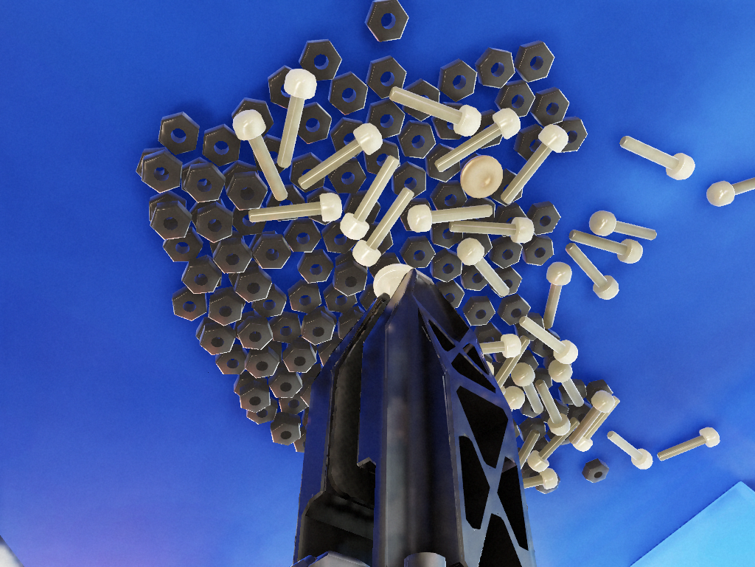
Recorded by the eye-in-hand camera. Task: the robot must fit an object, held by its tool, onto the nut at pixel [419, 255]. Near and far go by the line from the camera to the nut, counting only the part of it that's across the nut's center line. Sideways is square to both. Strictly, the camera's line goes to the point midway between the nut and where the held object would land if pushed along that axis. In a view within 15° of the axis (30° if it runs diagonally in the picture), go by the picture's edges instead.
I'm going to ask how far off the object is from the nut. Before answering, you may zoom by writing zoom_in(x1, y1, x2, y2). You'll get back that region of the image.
zoom_in(320, 170, 470, 320)
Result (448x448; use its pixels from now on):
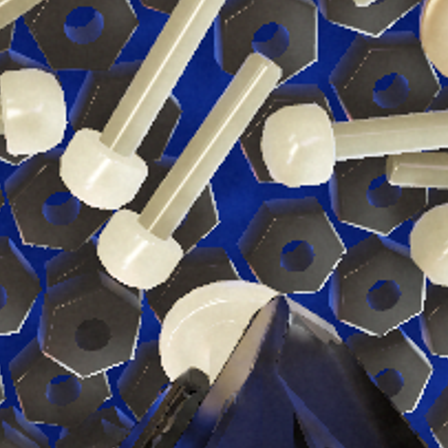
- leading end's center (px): [234, 339]
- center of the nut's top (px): [297, 256]
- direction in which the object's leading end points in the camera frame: [0.04, -0.64, 0.77]
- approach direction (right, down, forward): [-0.19, -0.49, 0.85]
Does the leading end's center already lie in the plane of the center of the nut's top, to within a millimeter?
no
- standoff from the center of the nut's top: 7.2 mm
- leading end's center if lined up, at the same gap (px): [320, 297]
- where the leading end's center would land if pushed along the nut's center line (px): [215, 296]
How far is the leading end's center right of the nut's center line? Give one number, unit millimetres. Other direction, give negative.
-7.4
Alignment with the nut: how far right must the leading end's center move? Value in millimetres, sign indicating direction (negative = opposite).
7.4
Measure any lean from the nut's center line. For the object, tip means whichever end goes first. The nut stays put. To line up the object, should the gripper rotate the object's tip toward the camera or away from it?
Rotate the tip 3.8° away from the camera.
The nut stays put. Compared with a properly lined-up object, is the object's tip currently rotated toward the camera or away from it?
The tip is rotated 3.8° toward the camera.
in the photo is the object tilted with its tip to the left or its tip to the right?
right
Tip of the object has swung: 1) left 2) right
2
